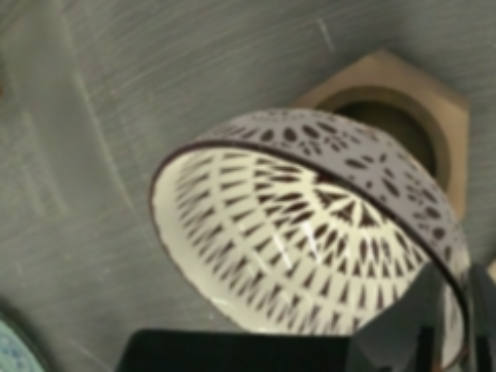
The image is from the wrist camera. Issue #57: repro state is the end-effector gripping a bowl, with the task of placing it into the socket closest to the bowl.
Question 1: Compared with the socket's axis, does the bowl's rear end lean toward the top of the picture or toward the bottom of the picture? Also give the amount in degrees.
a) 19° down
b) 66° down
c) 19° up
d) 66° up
a

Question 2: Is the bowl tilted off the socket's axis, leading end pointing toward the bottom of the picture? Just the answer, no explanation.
no

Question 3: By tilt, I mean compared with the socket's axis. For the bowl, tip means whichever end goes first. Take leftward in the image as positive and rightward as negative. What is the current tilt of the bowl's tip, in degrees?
-13°

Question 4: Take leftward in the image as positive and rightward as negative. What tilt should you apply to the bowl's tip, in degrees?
13°
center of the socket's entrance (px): [370, 165]
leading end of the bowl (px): [364, 171]
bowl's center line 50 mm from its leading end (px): [306, 266]
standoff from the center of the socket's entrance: 10.0 mm
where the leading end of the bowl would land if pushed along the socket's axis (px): [369, 163]
